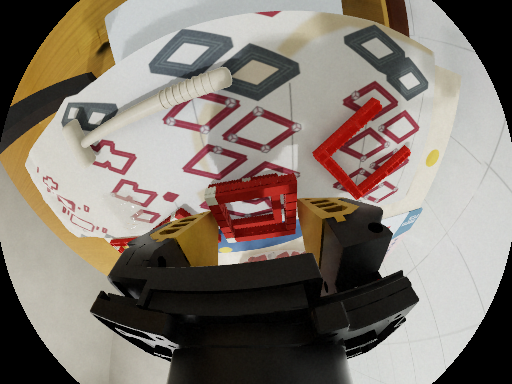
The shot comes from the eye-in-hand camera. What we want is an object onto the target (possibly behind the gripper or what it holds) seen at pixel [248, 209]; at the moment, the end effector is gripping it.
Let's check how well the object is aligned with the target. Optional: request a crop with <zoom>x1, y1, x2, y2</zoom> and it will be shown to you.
<zoom>180, 120, 340, 280</zoom>
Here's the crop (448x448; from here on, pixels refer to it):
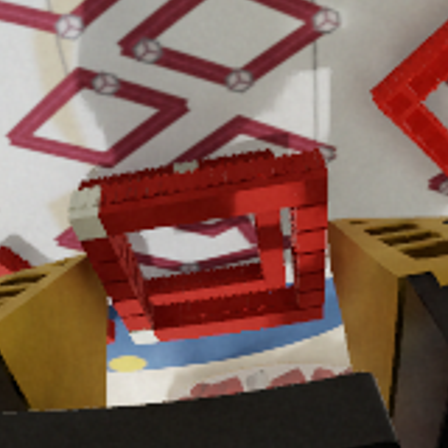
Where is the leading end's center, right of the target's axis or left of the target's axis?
right
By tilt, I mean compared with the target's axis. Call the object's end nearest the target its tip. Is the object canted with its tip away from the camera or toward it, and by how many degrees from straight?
Tip toward the camera, 3.3°
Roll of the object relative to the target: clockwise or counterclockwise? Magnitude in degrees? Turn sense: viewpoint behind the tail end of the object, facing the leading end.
0.9 degrees clockwise
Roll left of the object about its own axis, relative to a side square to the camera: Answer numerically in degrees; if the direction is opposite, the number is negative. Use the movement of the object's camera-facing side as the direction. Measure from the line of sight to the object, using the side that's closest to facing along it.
6.3
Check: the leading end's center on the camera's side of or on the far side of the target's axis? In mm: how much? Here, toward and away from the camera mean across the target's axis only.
17.8 mm to the camera's side
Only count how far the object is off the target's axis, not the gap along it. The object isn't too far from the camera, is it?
No, it isn't.
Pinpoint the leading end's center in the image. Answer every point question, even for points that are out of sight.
(212, 252)
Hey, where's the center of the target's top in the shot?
(191, 249)
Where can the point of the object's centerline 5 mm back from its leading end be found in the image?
(213, 268)
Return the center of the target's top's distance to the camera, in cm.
15.4 cm
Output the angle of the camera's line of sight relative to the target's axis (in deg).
47.0
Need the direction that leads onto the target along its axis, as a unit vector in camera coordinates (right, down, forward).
[-0.05, -0.66, 0.75]
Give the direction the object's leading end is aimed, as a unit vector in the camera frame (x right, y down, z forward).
[-0.05, -0.71, 0.71]
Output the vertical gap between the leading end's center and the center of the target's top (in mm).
18.1
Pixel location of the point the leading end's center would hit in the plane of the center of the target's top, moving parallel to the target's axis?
(208, 205)
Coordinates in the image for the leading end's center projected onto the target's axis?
(192, 296)
